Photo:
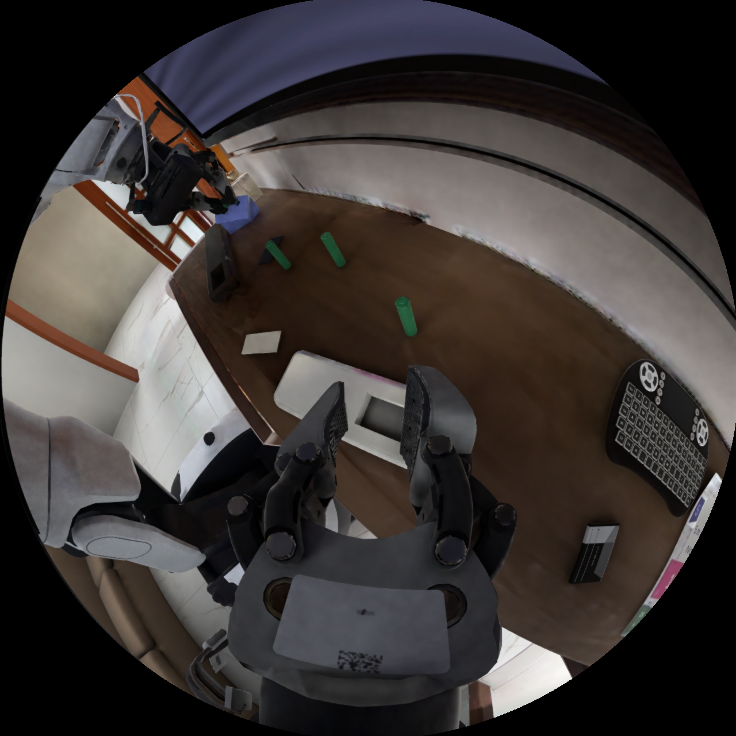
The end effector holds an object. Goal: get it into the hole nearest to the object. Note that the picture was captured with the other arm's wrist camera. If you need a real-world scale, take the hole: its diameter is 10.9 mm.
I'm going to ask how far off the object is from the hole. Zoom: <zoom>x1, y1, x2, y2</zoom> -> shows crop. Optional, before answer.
<zoom>180, 150, 280, 250</zoom>
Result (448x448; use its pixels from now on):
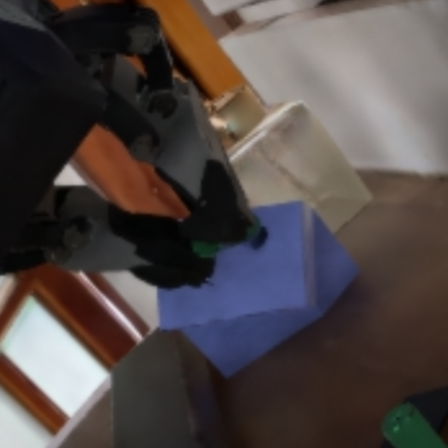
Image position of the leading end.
(248, 226)
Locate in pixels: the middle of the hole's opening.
(253, 236)
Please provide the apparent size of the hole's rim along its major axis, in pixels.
30 px
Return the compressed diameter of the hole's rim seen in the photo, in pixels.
27 px
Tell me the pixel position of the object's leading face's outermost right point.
(261, 223)
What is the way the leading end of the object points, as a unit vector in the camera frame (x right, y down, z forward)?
[-0.16, -0.67, 0.72]
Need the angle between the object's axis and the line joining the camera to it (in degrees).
18°
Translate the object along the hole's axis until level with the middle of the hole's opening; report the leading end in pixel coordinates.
(259, 231)
